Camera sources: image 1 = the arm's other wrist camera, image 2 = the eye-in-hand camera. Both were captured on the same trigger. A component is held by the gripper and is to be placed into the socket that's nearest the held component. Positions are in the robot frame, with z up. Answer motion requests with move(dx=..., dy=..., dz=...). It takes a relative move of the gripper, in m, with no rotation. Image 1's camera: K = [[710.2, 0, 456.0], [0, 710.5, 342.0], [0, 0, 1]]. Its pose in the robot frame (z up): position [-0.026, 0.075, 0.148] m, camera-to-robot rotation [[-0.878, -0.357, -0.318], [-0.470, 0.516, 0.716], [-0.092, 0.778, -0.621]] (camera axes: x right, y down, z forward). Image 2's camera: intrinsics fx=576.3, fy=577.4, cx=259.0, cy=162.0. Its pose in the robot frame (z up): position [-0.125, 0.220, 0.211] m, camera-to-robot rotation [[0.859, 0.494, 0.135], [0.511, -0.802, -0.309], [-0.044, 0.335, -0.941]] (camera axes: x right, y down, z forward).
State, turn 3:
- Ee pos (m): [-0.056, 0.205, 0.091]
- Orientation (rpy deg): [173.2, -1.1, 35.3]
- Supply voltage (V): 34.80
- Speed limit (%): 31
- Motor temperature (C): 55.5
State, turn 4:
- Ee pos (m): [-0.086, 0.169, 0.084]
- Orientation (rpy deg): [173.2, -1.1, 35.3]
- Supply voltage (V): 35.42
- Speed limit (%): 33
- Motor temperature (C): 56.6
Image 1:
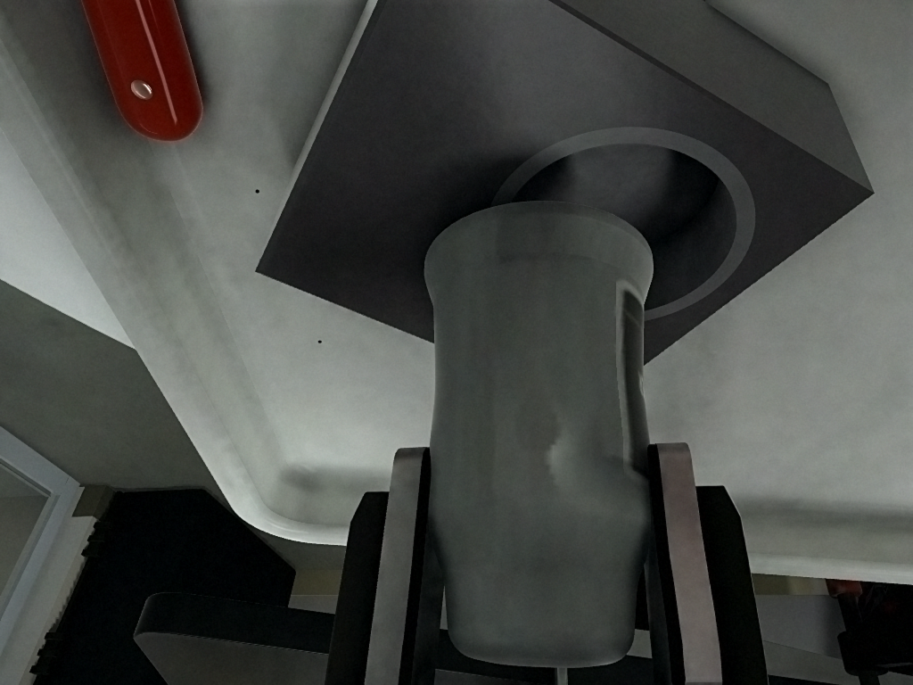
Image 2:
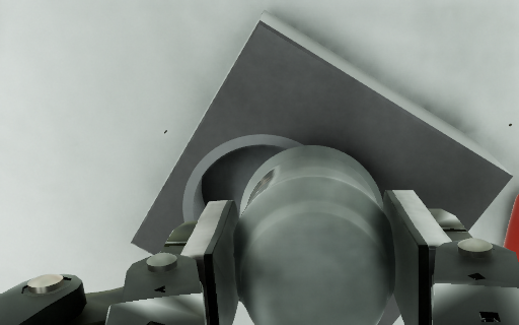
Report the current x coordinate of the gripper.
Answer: -0.086
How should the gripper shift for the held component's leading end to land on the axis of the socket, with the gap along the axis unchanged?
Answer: move(dx=-0.012, dy=-0.009, dz=0.000)
